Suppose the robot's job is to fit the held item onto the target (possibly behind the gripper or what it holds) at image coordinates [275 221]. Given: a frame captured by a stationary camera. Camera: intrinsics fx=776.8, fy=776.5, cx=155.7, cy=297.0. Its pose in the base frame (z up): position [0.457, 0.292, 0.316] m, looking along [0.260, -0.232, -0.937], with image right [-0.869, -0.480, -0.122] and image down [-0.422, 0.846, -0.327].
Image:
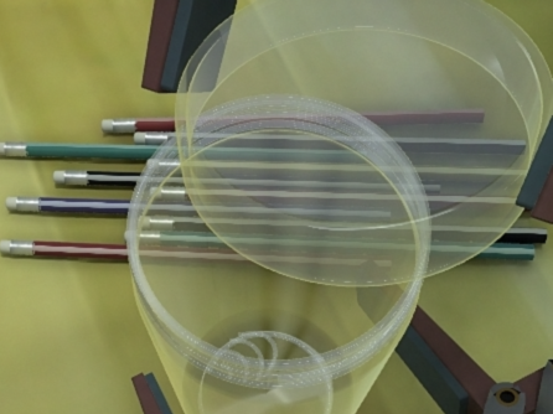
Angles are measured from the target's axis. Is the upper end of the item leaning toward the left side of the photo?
Yes

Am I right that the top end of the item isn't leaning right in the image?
Yes

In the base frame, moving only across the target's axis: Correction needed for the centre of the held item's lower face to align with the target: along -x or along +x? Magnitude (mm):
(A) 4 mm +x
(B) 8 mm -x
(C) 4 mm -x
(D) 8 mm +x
D

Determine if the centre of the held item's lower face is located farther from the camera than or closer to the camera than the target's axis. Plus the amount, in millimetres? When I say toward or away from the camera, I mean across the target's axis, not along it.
Farther, 15 mm

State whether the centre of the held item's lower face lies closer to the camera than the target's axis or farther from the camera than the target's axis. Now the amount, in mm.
Farther, 15 mm

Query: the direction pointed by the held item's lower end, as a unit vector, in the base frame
[-0.14, 0.17, -0.97]

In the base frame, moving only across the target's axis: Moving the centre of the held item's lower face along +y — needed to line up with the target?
Yes

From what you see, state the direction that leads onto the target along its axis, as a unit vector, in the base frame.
[0.00, 0.00, -1.00]

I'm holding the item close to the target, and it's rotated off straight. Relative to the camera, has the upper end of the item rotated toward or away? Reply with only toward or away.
away

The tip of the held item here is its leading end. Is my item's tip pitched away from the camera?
No.

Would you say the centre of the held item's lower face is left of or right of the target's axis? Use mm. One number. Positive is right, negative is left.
14

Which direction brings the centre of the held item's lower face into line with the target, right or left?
Left

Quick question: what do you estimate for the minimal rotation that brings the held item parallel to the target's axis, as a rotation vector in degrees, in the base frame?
[-10, -8, 0]

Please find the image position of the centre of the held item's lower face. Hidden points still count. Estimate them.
(352,141)

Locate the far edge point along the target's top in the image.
(295,91)

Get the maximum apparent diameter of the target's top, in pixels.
305 px

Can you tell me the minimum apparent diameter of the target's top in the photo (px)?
275 px

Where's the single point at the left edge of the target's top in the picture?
(127,203)

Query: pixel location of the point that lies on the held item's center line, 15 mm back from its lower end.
(356,87)

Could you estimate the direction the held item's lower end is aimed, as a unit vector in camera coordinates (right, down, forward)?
[0.16, 0.53, 0.84]

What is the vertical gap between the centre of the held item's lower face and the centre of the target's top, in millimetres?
12 mm

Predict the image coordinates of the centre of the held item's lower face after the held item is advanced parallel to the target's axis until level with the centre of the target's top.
(346,169)
